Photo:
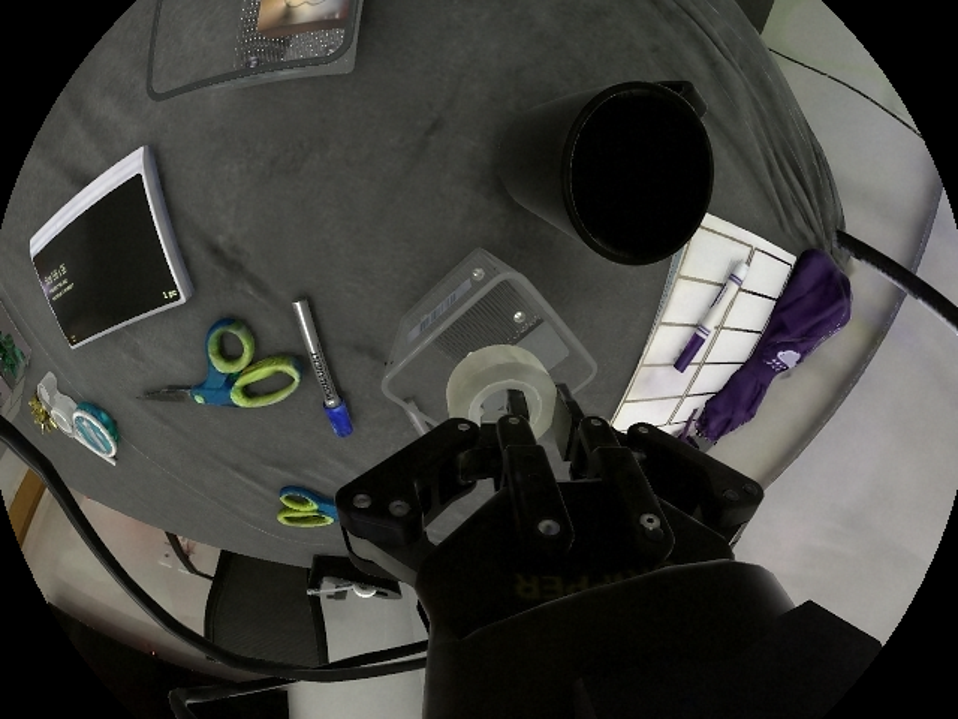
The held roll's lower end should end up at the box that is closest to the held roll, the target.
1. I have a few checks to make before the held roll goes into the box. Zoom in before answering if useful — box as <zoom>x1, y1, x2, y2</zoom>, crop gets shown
<zoom>270, 140, 680, 550</zoom>
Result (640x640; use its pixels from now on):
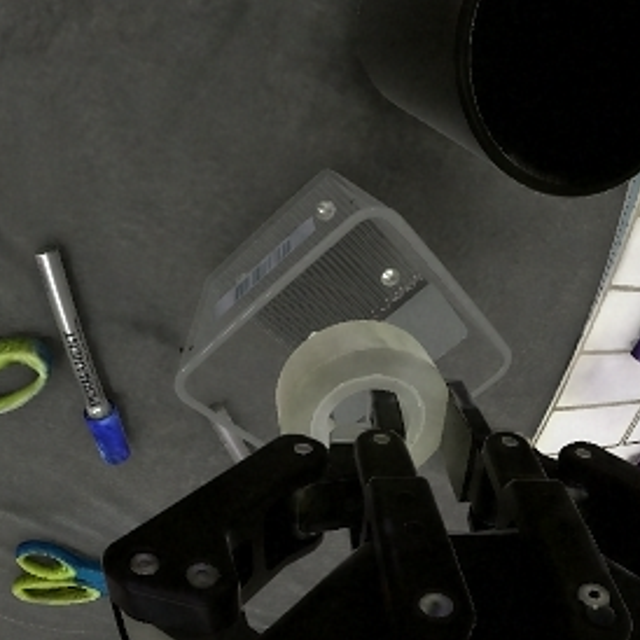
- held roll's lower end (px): (360, 391)
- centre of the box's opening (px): (356, 376)
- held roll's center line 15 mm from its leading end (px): (369, 417)
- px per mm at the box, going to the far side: 2.0
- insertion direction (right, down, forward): [-0.19, -0.59, 0.79]
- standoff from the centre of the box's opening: 19.7 mm
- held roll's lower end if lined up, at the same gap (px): (369, 412)
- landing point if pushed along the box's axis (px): (346, 355)
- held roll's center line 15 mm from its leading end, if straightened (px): (371, 423)
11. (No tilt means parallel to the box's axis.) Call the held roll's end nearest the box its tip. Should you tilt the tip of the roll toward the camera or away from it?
toward
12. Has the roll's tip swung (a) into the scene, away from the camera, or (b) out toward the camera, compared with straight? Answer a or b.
a
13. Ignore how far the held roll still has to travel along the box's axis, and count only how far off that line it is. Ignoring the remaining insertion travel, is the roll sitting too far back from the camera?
No.
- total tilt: 10°
